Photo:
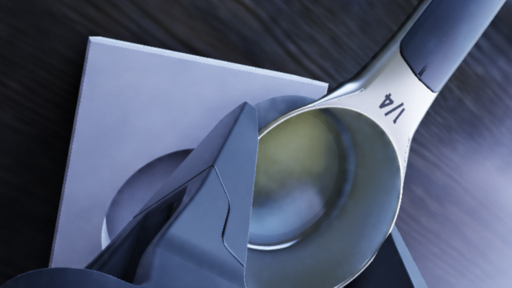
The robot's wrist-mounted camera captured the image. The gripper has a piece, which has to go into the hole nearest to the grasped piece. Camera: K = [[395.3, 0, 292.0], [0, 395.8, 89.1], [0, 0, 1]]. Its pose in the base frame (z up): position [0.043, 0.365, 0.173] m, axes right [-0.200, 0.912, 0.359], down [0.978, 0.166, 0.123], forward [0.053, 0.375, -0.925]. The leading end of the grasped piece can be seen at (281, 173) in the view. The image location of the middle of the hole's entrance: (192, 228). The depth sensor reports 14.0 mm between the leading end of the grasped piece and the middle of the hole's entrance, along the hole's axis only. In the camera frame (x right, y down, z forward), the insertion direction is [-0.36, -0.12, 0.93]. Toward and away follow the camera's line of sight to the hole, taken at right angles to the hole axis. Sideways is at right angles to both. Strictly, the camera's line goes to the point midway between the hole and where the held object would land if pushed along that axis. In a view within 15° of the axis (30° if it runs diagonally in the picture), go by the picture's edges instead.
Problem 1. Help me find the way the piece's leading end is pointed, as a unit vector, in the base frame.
[-0.05, -0.09, -0.99]
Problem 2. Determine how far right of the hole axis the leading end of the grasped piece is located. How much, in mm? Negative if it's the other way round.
34.8
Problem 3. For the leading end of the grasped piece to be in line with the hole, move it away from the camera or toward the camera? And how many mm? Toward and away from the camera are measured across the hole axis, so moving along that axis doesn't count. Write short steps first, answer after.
Leading end at (281, 173), hole at (192, 228)
Gap along the axis ≈ 14.0 mm
Pushed straight in, it lands at (269, 161)
Its miss has a component of 15.4 px toward the camera
Scale that way ≈ 2.55 px/mm
Offset = 15.4 / 2.55 = 6.0 mm
Final answer: 6.0 mm away
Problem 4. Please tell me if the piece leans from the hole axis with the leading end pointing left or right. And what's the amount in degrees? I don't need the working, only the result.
2° left
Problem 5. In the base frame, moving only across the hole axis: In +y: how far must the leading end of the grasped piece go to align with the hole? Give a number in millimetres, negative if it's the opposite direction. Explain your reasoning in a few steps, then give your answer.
Move right ≈ -34.8 mm, along [-0.63, 0.77, 0.00]
Move away from the camera ≈ 6.1 mm, along [0.77, 0.63, 0.00]
y: -34.8 × 0.77 + 6.1 × 0.63 = -23.0 mm
Final answer: -23.0
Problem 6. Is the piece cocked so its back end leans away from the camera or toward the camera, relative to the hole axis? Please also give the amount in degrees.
6° away
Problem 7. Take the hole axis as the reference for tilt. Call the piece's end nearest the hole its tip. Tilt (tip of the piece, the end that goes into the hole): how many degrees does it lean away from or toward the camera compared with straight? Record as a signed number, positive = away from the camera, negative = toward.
-6°
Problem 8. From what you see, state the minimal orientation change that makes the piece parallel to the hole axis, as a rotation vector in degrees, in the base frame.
[5, -3, 0]
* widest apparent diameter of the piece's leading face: 164 px
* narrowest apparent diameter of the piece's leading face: 136 px
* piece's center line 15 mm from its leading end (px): (302, 191)
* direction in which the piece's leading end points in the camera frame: [-0.43, -0.19, 0.88]
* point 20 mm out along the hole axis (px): (200, 258)
